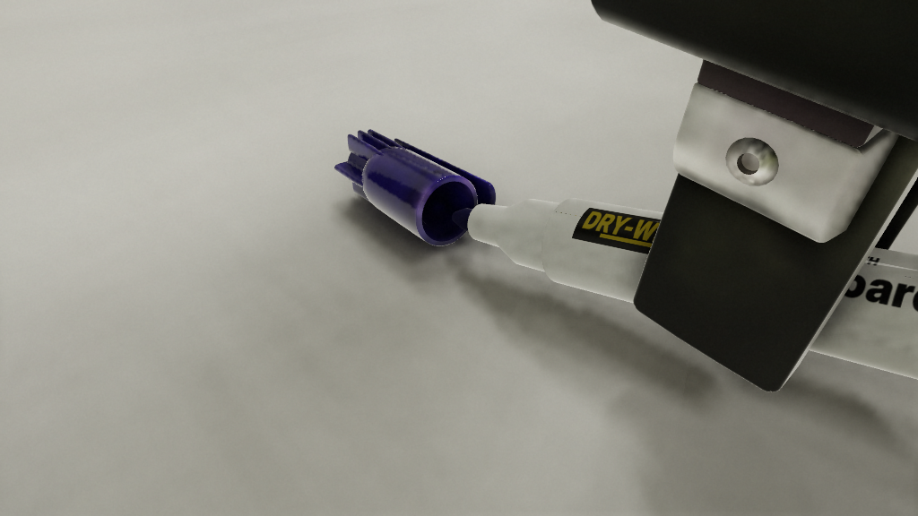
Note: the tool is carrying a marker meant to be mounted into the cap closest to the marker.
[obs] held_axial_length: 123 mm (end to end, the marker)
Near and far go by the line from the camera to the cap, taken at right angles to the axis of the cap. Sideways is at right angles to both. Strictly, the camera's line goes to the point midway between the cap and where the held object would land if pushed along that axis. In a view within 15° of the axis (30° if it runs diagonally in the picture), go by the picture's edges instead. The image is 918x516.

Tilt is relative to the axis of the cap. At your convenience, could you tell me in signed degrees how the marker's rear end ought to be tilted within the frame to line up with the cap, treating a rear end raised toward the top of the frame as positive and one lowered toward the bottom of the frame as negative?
-13.0°
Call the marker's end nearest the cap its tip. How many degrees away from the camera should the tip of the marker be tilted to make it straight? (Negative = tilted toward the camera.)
2.5°
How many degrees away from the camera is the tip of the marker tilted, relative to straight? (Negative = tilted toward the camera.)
-2.5°
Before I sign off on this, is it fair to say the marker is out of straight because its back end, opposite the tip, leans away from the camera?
Yes
